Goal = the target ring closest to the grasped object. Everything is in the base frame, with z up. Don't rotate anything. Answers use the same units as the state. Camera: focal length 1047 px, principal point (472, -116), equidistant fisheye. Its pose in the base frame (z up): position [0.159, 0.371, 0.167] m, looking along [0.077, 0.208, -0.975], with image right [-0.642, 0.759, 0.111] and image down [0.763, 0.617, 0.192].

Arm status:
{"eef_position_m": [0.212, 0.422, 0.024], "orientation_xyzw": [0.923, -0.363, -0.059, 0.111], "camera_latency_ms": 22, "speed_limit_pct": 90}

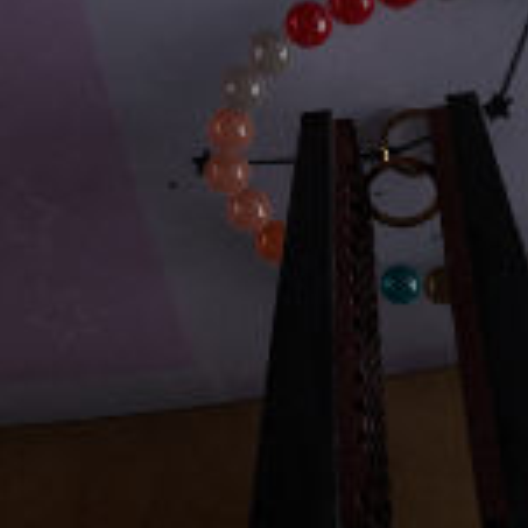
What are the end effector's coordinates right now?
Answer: [0.212, 0.422, 0.024]

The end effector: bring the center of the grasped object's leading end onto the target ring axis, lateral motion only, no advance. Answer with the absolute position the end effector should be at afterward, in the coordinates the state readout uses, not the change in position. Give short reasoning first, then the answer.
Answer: Now at [0.212, 0.422, 0.024]
Move by [-0.002, 0.003, 0.000]
x: 0.212 - 0.002 = 0.210
y: 0.422 + 0.003 = 0.425
z: 0.024 + 0.000 = 0.024
So: [0.210, 0.425, 0.024]

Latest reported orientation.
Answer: [0.923, -0.363, -0.059, 0.111]
